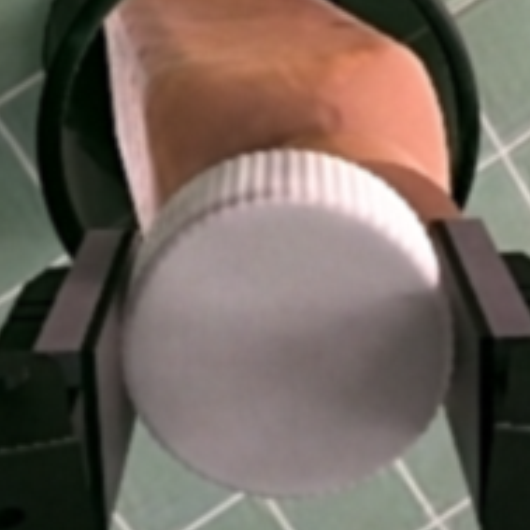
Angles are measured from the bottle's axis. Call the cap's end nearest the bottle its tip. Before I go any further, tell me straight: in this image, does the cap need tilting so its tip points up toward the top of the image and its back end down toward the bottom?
No
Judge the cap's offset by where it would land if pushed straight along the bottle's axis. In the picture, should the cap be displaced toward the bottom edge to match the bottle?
Yes
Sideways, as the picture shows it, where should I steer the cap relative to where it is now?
Further right
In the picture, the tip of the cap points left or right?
right
